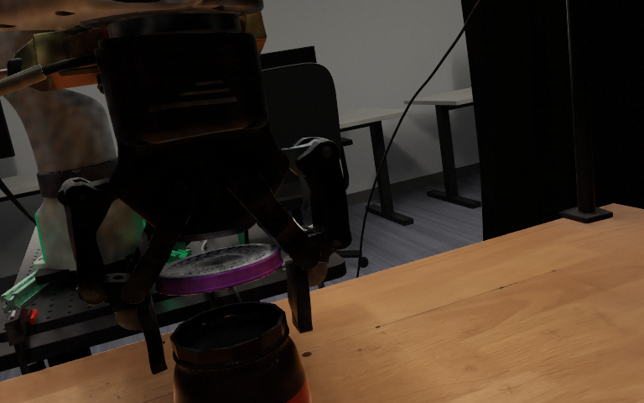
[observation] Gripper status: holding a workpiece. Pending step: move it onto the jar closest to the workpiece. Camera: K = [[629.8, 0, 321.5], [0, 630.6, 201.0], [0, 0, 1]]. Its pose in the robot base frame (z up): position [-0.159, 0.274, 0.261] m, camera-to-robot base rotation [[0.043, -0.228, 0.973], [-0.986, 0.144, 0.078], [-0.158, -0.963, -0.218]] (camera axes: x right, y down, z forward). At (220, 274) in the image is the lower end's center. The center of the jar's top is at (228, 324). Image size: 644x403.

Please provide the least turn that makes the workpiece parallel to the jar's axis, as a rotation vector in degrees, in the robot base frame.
[1, -5, 0]
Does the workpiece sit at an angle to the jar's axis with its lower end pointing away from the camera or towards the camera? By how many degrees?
5 degrees towards
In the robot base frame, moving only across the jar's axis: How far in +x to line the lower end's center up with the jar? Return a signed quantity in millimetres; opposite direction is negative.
-5
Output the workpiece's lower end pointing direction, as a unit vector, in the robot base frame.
[-0.08, -0.02, -1.00]
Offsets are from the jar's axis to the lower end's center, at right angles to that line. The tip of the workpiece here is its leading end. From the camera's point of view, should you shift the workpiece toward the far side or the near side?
The near side
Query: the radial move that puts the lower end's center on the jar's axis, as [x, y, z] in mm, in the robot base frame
[-5.5, -0.3, 0.0]
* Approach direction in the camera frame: [0.16, 0.96, 0.22]
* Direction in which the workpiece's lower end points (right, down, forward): [0.17, 0.98, 0.14]
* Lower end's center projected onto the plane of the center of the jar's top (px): (229, 320)
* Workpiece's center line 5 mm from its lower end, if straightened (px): (218, 265)
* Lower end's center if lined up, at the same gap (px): (218, 278)
